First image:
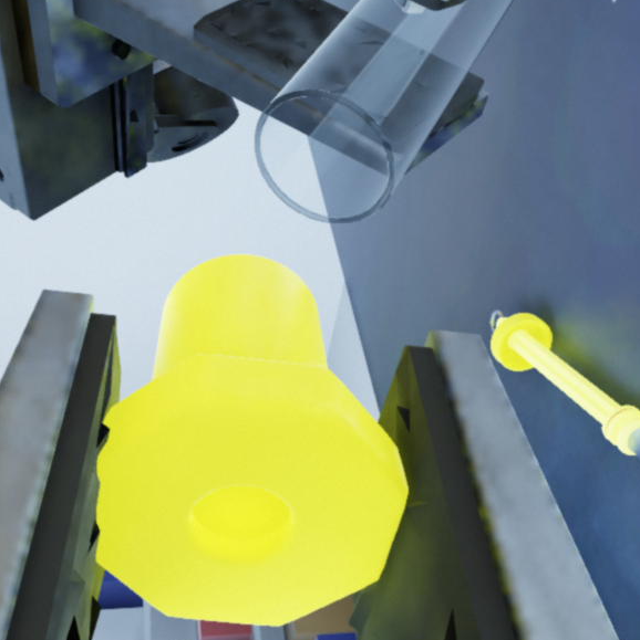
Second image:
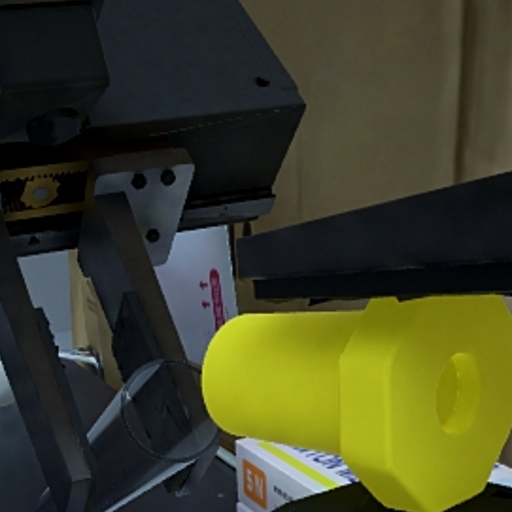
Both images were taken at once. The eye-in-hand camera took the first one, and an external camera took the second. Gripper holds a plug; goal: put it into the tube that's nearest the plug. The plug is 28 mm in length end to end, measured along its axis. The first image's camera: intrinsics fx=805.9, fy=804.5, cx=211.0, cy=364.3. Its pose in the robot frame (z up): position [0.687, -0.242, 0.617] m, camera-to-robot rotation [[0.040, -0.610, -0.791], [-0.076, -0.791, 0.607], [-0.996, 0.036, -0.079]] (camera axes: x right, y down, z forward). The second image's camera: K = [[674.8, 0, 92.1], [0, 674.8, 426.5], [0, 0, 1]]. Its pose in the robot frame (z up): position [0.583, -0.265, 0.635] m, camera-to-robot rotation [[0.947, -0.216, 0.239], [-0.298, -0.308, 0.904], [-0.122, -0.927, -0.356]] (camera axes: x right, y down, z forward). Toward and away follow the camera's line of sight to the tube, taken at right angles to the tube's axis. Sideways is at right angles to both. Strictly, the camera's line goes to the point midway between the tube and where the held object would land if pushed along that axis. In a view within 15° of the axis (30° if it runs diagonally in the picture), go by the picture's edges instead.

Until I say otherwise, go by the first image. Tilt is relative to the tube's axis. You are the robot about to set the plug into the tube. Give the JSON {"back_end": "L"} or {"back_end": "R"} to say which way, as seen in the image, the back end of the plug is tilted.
{"back_end": "R"}

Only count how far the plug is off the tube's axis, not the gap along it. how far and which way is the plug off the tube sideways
3.2 mm right

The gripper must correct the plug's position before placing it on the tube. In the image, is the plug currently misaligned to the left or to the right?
To the right

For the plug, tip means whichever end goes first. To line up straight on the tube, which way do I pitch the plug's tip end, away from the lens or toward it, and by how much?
Toward the lens, 26°
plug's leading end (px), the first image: (240, 321)
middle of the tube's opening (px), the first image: (321, 162)
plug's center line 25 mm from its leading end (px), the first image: (240, 493)
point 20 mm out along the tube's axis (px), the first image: (247, 261)
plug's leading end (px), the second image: (245, 375)
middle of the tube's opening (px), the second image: (173, 409)
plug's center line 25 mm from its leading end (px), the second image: (426, 390)
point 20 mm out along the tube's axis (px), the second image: (214, 372)
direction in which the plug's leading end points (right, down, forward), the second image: [-0.55, -0.13, 0.83]
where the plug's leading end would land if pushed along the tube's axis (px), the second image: (179, 428)
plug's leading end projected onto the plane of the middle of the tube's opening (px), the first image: (346, 171)
